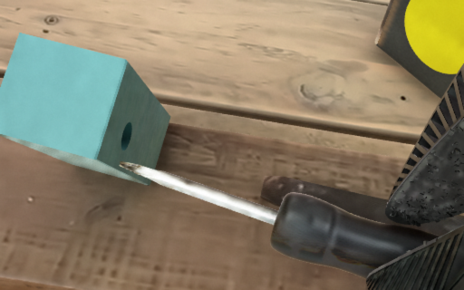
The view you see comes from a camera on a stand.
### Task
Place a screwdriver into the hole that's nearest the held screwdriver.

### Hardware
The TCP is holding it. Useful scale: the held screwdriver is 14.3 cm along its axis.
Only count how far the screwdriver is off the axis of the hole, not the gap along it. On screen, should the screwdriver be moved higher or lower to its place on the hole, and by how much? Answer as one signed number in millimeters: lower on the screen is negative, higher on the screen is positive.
+9 mm
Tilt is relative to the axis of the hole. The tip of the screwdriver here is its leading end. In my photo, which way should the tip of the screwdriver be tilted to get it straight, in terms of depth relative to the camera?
Toward the camera
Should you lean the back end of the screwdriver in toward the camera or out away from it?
away
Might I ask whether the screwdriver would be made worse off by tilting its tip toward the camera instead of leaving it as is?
No
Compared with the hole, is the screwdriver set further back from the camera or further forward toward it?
Further forward
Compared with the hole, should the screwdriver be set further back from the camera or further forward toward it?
Further back
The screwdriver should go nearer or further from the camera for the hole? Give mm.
Further, 2 mm.
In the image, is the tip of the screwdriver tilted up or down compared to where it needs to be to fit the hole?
up
